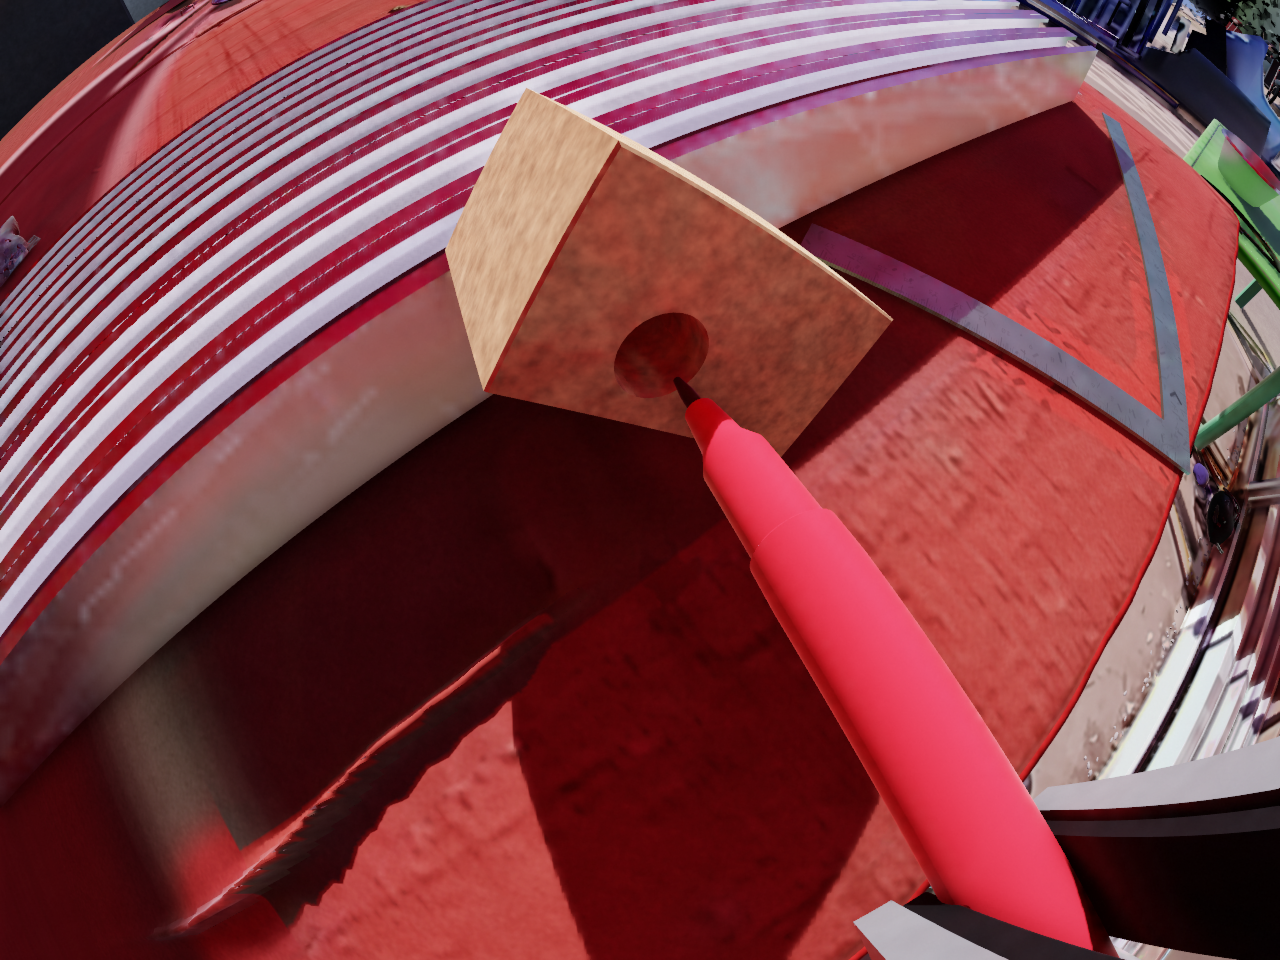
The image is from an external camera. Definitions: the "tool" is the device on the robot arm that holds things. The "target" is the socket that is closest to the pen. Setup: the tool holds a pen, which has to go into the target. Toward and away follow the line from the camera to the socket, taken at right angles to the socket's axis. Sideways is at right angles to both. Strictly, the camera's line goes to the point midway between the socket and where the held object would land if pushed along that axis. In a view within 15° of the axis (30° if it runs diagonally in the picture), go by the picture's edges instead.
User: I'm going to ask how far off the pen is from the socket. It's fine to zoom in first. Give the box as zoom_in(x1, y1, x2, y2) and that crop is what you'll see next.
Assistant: zoom_in(510, 230, 880, 600)
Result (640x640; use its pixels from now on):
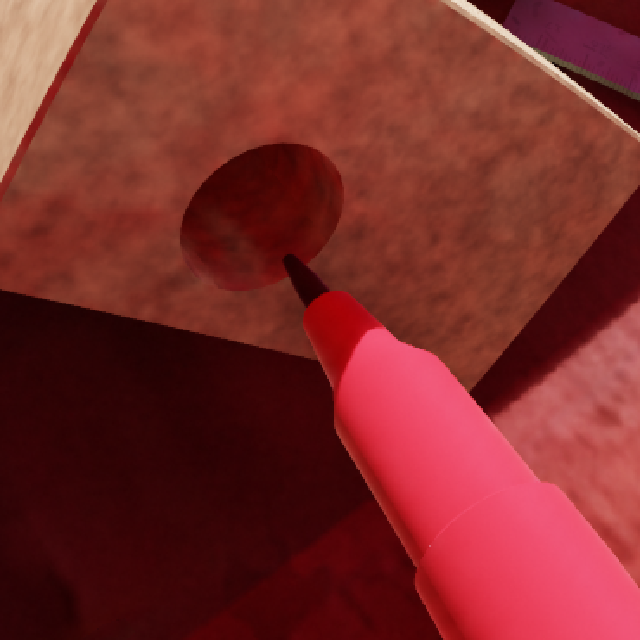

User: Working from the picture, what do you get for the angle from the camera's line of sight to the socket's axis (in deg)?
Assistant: 44°

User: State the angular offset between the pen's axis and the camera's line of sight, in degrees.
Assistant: 43°

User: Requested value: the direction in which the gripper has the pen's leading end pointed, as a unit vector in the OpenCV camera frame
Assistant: [-0.36, -0.67, 0.65]

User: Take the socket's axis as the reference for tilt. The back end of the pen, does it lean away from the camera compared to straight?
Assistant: No

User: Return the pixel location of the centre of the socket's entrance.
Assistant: (264, 220)

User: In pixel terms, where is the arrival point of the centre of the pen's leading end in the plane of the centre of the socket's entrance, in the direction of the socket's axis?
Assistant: (261, 221)

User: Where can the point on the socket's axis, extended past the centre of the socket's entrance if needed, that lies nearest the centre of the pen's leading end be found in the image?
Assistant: (289, 254)

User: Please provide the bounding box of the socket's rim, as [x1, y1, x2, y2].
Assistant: [180, 143, 343, 290]

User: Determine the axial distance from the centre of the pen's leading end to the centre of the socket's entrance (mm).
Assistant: 5.1 mm

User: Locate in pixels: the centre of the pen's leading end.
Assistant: (286, 256)

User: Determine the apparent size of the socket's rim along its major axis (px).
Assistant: 178 px

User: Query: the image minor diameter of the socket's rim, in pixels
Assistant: 129 px

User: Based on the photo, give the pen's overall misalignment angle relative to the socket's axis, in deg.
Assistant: 3°
